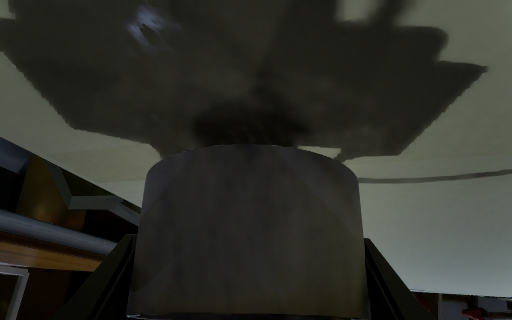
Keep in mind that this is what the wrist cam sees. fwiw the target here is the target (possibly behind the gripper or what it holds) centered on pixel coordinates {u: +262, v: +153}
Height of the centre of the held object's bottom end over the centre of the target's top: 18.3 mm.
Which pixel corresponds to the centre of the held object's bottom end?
[252, 189]
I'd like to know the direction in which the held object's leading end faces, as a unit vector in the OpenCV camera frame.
[0.02, -0.91, 0.41]
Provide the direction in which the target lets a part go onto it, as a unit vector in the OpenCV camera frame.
[0.08, -0.93, 0.36]
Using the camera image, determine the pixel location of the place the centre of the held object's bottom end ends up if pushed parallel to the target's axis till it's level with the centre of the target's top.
[255, 147]
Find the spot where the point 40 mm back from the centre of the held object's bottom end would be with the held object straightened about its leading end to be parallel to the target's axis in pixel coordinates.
[243, 296]
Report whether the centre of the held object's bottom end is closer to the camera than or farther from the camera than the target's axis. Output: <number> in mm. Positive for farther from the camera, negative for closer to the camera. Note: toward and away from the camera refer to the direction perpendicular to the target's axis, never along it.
-6.0
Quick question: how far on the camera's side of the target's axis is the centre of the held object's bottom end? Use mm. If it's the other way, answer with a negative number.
6.0
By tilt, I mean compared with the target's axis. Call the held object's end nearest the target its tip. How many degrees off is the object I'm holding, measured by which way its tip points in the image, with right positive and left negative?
-3°
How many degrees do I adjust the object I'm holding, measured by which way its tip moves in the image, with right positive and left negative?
3°
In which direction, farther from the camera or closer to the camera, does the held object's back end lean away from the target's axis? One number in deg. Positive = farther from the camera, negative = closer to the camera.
-3
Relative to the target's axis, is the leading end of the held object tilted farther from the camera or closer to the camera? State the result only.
farther
